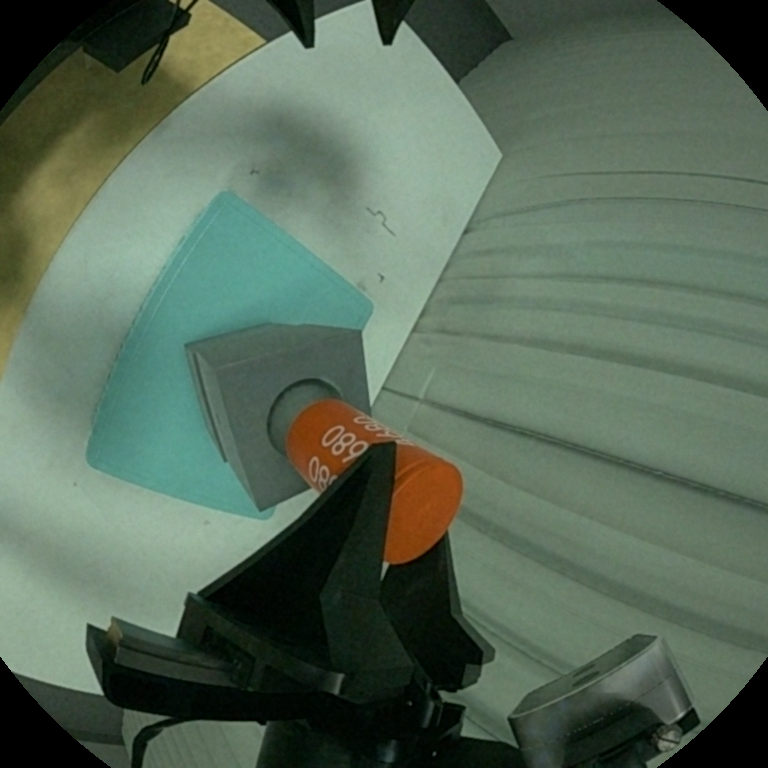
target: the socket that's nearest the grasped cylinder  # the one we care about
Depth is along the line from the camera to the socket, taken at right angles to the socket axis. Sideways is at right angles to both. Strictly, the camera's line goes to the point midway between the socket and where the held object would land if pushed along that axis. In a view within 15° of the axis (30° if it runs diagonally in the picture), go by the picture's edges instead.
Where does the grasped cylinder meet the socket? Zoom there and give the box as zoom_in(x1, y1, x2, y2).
zoom_in(150, 300, 450, 600)
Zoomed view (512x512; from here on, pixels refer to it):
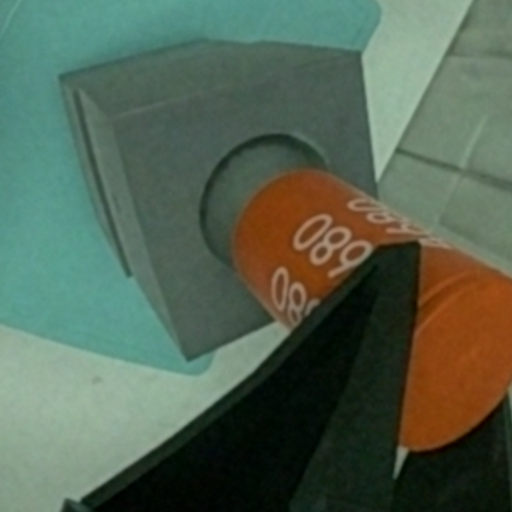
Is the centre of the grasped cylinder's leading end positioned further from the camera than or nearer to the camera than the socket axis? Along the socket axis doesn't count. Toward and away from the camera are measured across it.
Further
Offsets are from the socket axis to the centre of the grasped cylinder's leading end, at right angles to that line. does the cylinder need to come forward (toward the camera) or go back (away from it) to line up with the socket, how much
forward, 5.4 mm
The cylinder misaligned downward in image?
Yes
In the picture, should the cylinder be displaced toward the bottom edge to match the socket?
No
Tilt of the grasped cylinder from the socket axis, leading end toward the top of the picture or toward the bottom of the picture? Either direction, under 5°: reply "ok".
ok
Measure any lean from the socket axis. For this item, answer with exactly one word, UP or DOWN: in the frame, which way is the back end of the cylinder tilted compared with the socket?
DOWN
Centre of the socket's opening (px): (270, 207)
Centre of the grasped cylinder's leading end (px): (297, 236)
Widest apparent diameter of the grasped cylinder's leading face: 140 px
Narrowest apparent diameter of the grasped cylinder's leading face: 114 px
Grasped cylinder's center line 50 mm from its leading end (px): (388, 310)
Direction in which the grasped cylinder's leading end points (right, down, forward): [-0.60, -0.25, 0.76]
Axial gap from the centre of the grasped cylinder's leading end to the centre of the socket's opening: 0.0150 m
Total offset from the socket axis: 0.0062 m
